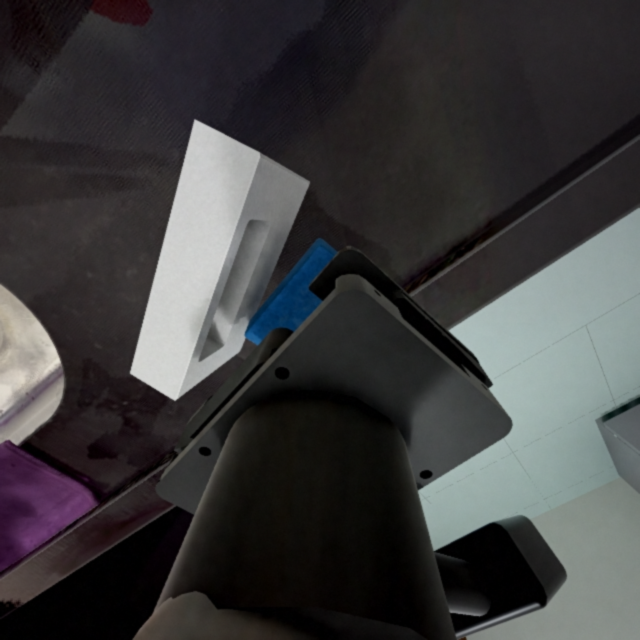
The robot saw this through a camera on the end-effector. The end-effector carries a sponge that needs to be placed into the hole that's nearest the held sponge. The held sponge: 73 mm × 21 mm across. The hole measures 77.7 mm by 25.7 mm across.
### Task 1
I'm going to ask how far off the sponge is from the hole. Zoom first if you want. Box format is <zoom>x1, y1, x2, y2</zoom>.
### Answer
<zoom>190, 170, 430, 410</zoom>
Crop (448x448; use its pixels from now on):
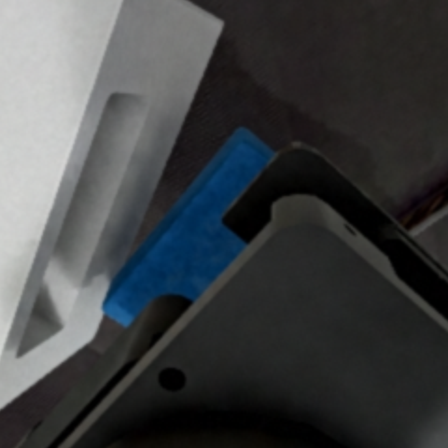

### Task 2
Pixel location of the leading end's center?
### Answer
(167, 218)

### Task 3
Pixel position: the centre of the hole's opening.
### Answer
(83, 230)

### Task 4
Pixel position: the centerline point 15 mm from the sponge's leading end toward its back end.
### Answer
(204, 246)

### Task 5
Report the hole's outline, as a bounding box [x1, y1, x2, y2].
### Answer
[13, 91, 154, 362]

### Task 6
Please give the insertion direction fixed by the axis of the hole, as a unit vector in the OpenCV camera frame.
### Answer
[-0.87, -0.48, 0.08]

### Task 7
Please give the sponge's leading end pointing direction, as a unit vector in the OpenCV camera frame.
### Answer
[-0.76, -0.56, -0.32]

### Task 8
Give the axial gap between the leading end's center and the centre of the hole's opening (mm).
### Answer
12

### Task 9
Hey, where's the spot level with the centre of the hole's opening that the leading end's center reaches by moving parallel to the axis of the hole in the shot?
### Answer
(135, 201)

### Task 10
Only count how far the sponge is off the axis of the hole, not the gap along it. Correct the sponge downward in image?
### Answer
Yes

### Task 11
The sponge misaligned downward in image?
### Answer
No

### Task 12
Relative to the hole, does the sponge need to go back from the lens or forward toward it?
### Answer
Forward toward the lens, 27 mm.

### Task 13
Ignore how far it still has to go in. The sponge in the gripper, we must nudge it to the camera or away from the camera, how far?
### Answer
To the camera, 27 mm.

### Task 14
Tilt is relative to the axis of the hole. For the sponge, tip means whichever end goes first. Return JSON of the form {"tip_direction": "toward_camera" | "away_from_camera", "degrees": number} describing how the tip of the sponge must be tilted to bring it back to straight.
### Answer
{"tip_direction": "away_from_camera", "degrees": 23.6}

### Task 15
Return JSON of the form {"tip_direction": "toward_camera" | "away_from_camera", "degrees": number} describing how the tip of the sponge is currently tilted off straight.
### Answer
{"tip_direction": "toward_camera", "degrees": 23.6}

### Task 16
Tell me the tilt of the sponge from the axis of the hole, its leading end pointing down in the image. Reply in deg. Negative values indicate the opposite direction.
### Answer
-6.8

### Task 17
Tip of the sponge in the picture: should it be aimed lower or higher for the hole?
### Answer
lower
